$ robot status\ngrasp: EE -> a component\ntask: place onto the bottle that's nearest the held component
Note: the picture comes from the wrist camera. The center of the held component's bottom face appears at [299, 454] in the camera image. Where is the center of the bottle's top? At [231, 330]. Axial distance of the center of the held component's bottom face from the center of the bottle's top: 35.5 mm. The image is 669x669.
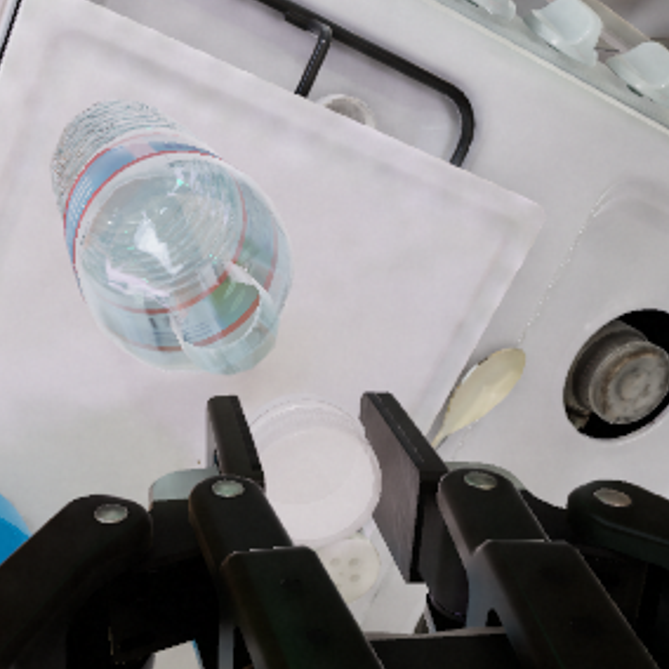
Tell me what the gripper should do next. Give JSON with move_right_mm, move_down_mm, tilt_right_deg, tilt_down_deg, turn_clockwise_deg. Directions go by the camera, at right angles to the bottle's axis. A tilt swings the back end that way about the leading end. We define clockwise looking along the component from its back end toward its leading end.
{"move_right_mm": -5.2, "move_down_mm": -14.1, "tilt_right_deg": 10, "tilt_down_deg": 4, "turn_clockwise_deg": 0}
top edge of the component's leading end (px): [302, 391]
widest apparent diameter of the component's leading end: 137 px
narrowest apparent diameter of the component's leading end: 120 px
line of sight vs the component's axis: 29°
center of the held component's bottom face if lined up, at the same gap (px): [278, 396]
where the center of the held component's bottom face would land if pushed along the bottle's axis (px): [250, 381]
